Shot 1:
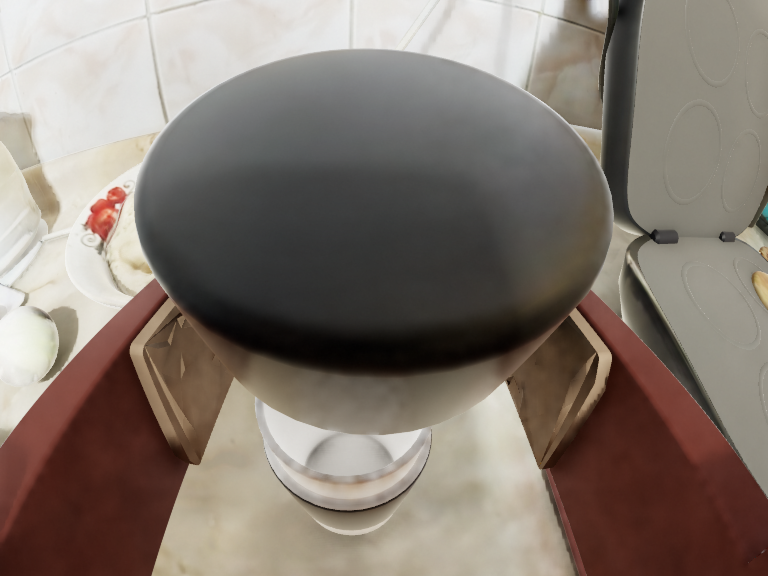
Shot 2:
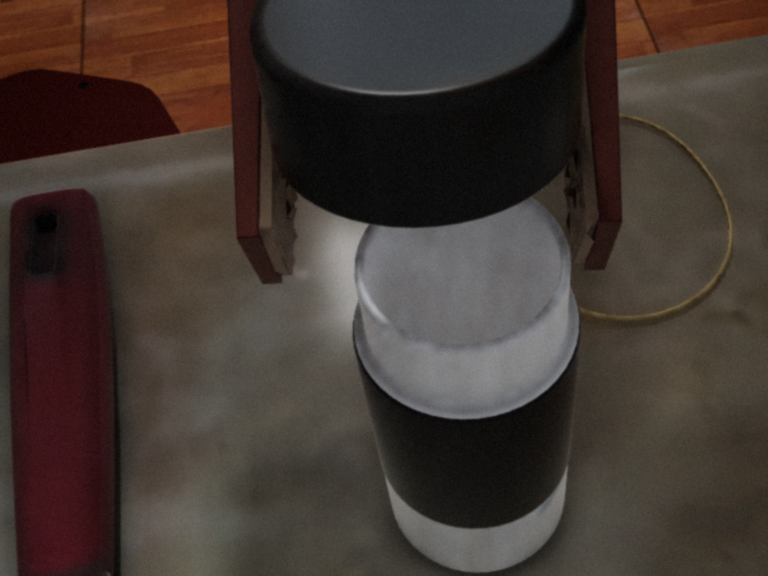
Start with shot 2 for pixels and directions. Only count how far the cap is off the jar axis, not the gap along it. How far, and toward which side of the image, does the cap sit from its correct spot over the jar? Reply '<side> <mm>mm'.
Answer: left 5.0mm

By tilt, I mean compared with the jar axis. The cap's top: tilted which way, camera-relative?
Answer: Away from the camera.

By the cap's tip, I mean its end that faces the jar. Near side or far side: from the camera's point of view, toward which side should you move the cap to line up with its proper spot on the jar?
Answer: Far side

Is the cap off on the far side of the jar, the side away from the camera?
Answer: No
